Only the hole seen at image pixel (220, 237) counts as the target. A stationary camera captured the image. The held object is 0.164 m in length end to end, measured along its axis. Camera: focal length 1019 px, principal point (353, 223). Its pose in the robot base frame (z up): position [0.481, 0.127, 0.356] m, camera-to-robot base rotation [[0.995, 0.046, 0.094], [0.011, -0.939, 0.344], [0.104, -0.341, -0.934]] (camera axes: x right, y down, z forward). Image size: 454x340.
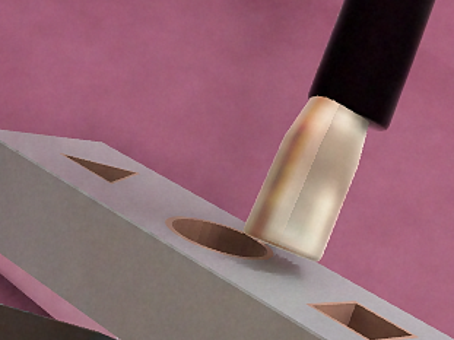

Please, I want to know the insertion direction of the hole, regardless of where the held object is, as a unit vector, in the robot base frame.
[-0.27, -0.80, -0.53]
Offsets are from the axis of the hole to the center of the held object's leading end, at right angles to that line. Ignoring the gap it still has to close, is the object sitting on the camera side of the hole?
Yes
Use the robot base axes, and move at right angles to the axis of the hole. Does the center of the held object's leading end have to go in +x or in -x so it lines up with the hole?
-x
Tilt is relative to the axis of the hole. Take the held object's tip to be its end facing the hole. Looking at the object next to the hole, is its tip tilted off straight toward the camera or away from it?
Its tip is tilted off toward the camera.
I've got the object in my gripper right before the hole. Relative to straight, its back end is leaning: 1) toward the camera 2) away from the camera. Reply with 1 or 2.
2
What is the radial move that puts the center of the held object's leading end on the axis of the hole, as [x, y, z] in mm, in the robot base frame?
[-15.7, 9.7, -6.5]
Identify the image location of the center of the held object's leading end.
(280, 249)
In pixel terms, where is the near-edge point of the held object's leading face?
(281, 250)
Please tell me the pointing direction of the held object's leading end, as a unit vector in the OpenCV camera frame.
[-0.36, 0.93, -0.05]
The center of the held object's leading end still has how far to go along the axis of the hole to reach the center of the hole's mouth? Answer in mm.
5 mm
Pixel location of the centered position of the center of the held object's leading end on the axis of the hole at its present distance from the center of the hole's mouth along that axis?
(225, 222)
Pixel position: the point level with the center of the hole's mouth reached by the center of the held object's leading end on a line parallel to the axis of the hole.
(274, 265)
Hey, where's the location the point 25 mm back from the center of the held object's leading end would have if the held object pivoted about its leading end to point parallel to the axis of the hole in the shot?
(309, 165)
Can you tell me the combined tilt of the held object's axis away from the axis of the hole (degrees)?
14
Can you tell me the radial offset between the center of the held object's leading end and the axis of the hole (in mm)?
20
